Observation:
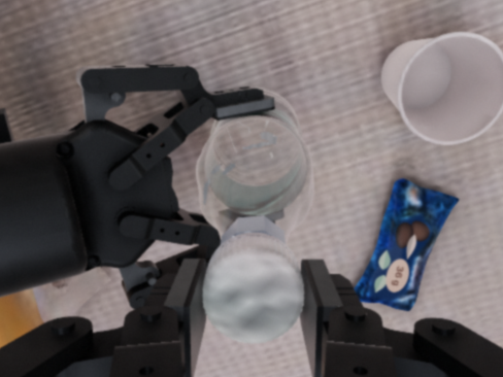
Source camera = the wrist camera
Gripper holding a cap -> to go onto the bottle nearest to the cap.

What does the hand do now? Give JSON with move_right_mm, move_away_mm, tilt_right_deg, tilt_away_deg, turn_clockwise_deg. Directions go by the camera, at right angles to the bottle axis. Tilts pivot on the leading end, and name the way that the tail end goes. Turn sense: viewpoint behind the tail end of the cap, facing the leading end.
{"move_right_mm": -0.2, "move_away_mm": 2.2, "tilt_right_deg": 0, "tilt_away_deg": 8, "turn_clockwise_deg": 0}
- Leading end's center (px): (253, 276)
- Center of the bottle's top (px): (253, 261)
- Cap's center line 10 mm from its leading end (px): (253, 289)
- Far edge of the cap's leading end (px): (252, 320)
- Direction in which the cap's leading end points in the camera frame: [0.00, -0.19, 0.98]
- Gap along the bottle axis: 1.5 cm
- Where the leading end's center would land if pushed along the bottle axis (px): (254, 255)
